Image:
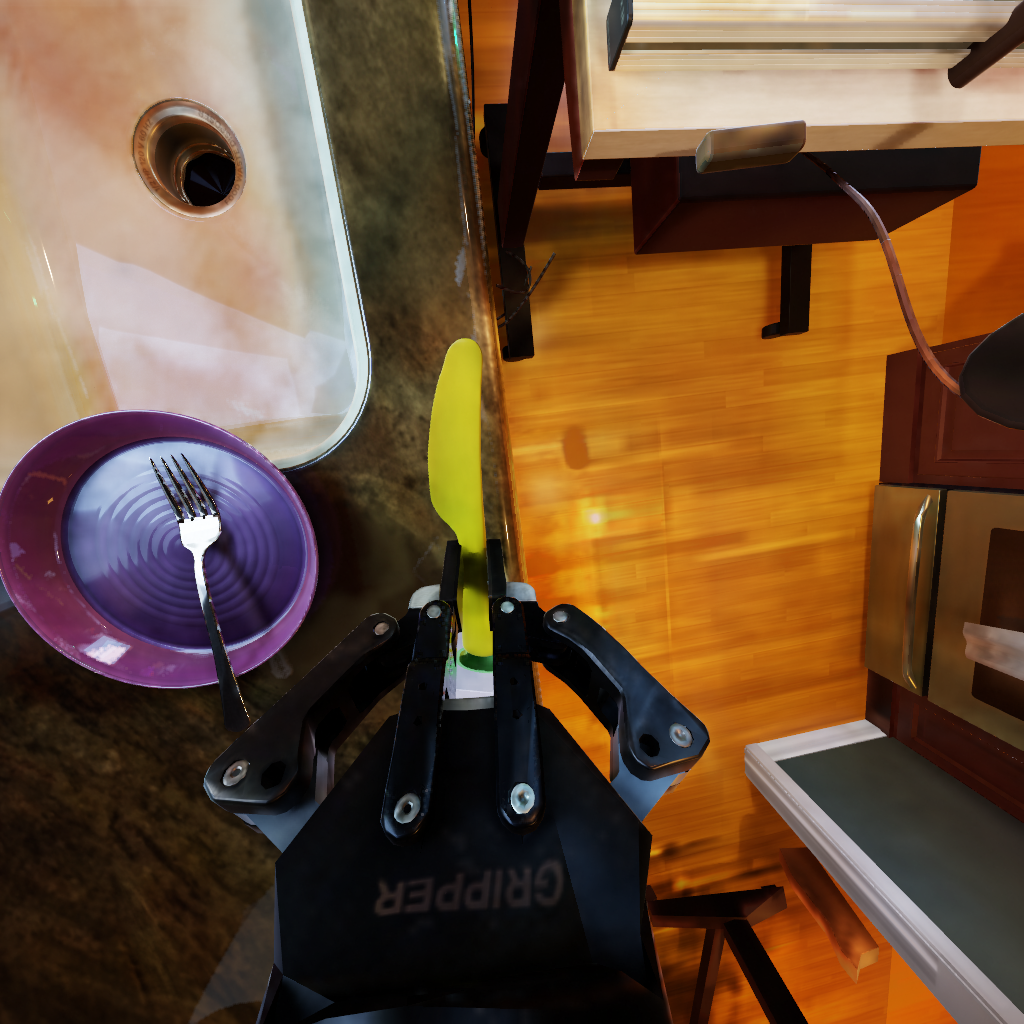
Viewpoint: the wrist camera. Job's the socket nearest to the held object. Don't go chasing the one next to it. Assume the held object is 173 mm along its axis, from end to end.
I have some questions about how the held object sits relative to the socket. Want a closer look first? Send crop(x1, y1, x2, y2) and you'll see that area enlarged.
crop(390, 540, 550, 700)
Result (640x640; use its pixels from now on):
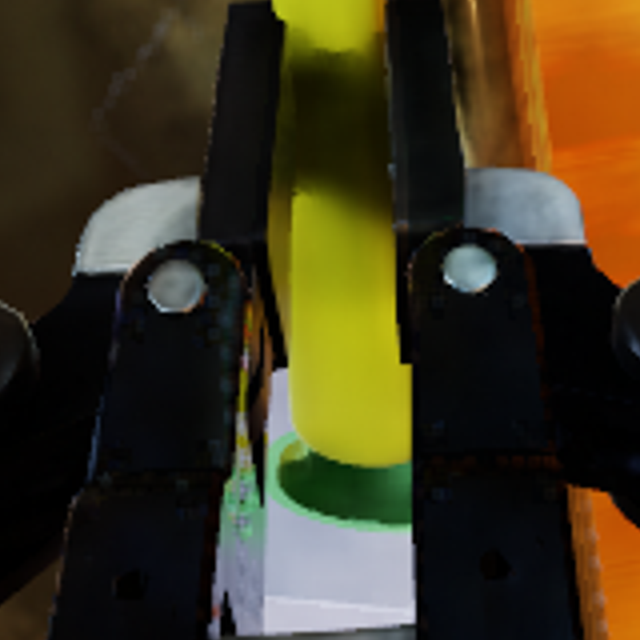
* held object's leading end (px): (372, 457)
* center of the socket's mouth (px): (374, 477)
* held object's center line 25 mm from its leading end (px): (363, 350)
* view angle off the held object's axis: 34.2°
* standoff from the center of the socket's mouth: 0.3 mm
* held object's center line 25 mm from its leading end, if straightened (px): (387, 354)
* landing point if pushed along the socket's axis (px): (372, 458)
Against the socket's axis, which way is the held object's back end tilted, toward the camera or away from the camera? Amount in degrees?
0.9° away
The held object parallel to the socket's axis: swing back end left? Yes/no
no
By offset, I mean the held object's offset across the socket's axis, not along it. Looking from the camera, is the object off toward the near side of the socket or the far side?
Far side
